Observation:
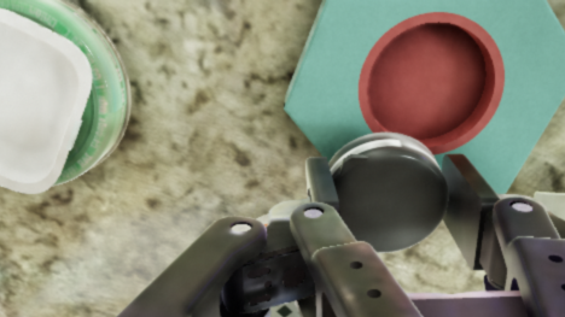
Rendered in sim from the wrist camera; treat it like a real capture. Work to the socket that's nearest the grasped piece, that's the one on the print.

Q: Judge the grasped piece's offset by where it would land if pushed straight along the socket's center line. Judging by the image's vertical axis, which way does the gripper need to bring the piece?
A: Up
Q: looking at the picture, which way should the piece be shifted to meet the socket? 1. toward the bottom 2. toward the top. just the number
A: 2
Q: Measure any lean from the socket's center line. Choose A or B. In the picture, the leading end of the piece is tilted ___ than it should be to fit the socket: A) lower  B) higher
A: B
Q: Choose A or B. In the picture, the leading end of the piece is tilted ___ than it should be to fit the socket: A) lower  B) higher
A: B
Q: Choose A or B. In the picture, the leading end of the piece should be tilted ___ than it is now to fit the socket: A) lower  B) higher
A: A
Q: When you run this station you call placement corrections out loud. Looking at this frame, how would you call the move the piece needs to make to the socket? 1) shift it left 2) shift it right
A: 2
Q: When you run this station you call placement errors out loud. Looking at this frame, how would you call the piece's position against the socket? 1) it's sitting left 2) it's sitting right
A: 1
